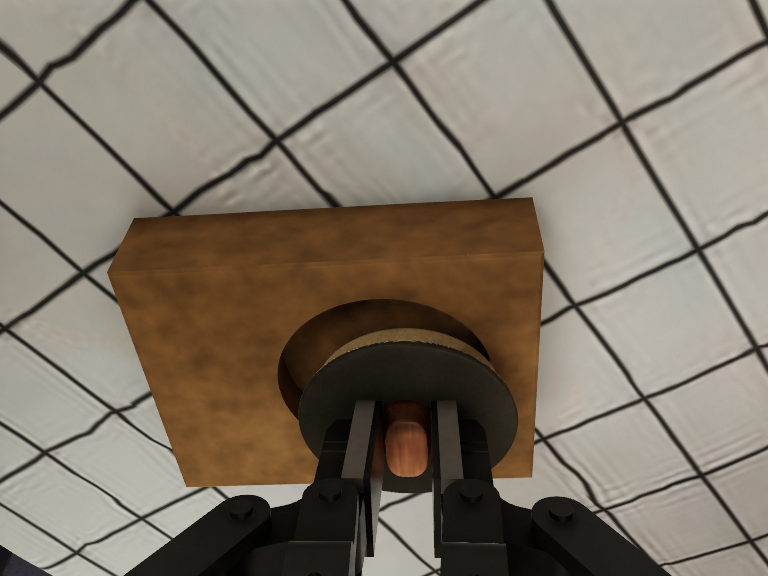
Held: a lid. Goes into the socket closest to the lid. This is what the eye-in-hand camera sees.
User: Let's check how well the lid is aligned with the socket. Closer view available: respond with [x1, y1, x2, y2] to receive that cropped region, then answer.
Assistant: [160, 110, 580, 530]
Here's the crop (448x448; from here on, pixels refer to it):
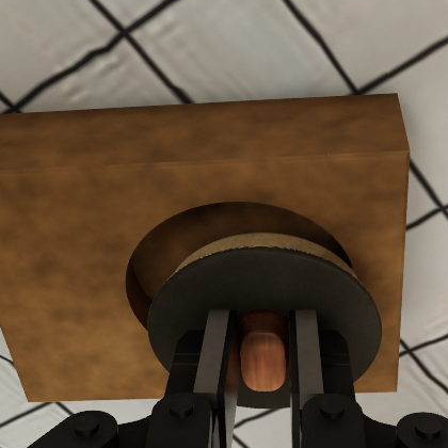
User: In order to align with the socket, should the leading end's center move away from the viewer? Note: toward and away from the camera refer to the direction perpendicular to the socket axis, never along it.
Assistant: no
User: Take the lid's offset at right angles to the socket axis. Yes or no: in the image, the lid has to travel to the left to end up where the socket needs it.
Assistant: Yes
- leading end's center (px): [264, 305]
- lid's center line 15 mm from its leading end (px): [263, 348]
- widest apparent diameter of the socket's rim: 230 px
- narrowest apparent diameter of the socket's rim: 164 px
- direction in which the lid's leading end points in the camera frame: [0.05, -0.62, 0.78]
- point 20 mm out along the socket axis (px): [237, 347]
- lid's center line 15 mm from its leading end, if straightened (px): [264, 348]
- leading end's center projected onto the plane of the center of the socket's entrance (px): [264, 296]
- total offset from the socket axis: 7.0 mm
